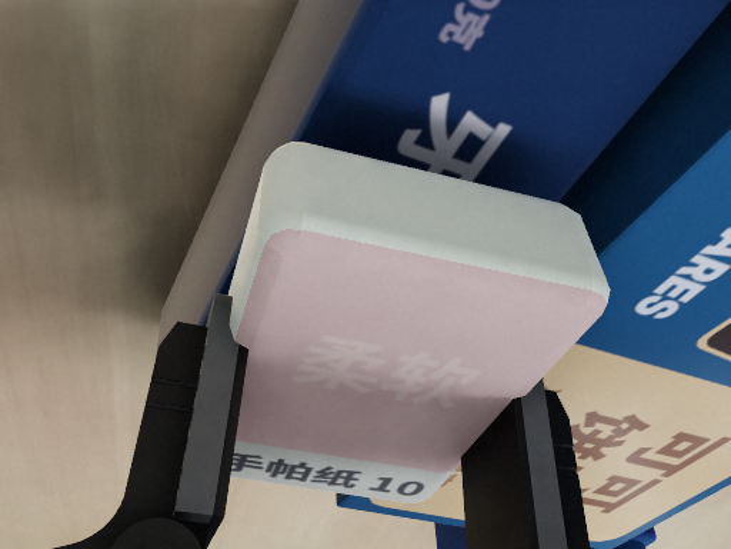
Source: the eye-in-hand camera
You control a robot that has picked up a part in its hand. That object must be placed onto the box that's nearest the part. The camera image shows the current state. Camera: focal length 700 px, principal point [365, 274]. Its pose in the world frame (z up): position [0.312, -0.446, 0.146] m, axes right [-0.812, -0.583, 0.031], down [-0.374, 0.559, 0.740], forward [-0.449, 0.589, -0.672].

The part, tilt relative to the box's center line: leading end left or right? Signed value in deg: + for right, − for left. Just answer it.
1
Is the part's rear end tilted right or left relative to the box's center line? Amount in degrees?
left, 1°
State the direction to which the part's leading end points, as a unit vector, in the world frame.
[-0.02, -0.01, -1.00]
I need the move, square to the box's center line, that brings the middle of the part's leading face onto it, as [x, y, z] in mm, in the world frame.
[0.4, 0.3, 0.0]
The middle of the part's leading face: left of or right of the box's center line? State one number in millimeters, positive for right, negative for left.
0
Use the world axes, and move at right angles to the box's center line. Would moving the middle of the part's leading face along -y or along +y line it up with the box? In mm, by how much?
0 mm
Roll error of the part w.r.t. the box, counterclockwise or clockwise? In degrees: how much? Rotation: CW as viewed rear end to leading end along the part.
counterclockwise, 5°
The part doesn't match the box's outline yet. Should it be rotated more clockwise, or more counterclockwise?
It should be rotated more clockwise.
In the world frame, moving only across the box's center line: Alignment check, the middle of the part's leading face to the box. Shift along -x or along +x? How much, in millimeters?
0 mm
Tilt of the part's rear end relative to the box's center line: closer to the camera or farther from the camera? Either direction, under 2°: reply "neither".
neither
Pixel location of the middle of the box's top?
[360, 272]
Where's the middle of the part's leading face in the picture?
[364, 306]
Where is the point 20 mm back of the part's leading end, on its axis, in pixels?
[365, 392]
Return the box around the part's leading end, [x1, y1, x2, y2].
[200, 120, 581, 422]
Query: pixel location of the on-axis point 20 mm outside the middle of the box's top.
[363, 352]
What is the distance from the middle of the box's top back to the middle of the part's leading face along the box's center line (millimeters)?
9 mm
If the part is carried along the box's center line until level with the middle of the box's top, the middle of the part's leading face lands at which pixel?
[363, 272]
